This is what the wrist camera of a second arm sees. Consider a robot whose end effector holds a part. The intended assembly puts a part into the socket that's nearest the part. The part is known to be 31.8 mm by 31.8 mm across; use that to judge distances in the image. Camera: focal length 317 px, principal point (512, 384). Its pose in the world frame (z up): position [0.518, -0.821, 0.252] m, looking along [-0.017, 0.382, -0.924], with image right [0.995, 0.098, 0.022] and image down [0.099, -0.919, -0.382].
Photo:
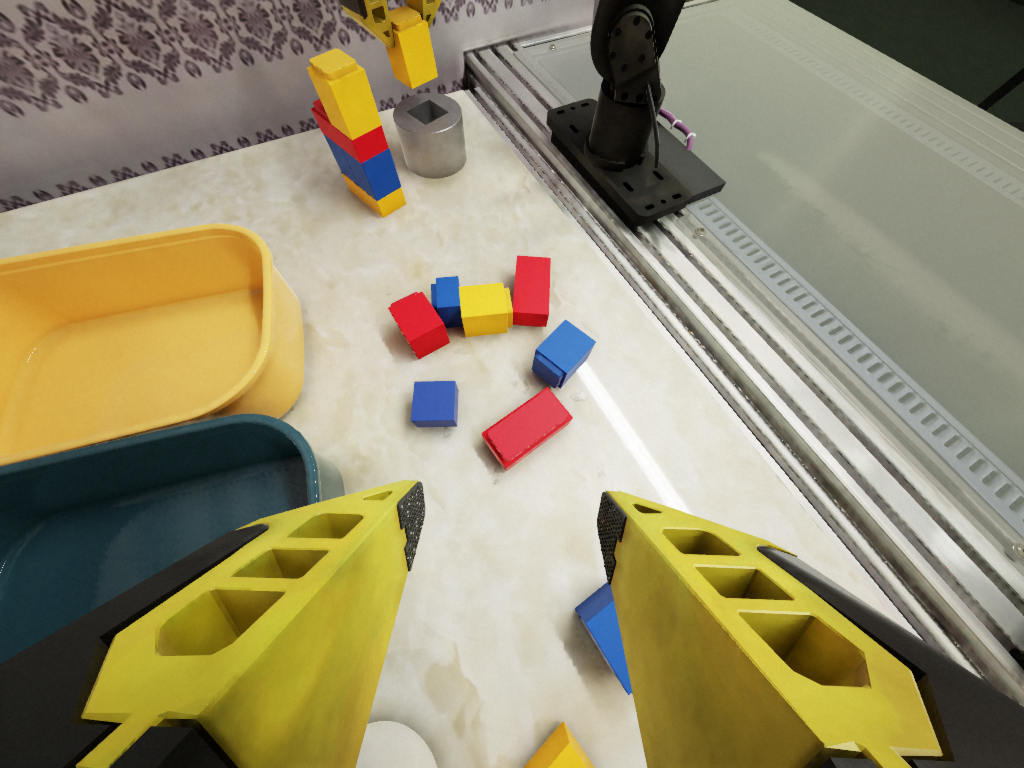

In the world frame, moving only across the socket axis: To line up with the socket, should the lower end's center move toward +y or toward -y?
-y
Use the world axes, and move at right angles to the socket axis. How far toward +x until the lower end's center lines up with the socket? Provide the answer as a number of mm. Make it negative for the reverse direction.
7.3
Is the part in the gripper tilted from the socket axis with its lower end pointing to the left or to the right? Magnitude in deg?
Right, 3 deg
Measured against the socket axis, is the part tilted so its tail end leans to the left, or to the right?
Left
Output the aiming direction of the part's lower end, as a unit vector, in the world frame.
[0.06, 0.00, -1.00]
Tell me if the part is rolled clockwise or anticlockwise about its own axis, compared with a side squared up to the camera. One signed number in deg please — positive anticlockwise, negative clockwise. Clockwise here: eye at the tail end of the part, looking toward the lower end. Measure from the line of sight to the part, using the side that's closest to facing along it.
27
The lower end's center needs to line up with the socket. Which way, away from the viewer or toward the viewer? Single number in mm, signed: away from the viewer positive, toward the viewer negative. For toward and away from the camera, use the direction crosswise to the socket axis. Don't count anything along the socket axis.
-10.1
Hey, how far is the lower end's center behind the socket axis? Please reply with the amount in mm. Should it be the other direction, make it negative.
10.1
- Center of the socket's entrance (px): (427, 112)
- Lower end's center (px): (416, 77)
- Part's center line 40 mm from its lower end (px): (402, 19)
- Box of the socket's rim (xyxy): [405, 99, 448, 125]
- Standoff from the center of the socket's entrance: 25.4 mm
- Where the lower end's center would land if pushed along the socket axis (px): (422, 106)
